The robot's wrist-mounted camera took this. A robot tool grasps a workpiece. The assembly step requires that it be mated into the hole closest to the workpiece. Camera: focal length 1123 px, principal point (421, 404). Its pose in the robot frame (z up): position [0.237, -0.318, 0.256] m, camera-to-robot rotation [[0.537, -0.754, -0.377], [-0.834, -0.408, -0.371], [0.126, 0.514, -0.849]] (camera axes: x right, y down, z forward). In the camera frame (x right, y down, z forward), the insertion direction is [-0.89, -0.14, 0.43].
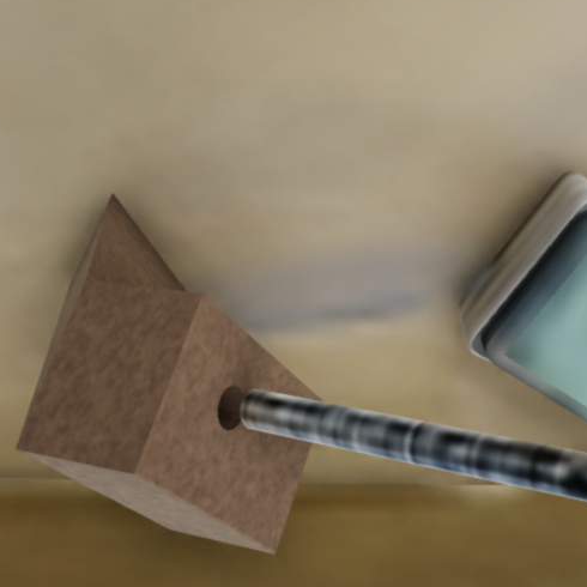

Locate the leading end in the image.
(249, 408)

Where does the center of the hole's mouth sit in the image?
(231, 407)

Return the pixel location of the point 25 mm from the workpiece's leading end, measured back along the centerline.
(356, 430)

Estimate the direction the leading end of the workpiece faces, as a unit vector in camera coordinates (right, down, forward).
[-0.86, -0.16, 0.49]

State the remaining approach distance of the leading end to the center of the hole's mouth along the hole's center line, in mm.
3.1 mm

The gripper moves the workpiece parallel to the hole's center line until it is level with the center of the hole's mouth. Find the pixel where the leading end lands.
(236, 405)

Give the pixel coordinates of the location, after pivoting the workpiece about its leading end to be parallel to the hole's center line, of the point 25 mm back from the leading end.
(362, 427)

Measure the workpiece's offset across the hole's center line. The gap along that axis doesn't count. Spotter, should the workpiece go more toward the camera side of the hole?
Yes

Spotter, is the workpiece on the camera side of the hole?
No

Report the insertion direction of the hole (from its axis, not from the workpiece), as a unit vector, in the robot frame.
[-0.54, 0.64, -0.55]

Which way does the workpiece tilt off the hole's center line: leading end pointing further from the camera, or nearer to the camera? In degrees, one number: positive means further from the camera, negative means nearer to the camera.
4

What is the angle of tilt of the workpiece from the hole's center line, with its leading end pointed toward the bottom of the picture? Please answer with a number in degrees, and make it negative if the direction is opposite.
-2

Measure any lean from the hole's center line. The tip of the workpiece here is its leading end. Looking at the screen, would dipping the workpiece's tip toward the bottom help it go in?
Yes

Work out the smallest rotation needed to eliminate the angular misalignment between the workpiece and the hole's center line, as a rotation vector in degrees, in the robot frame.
[4, 2, -1]
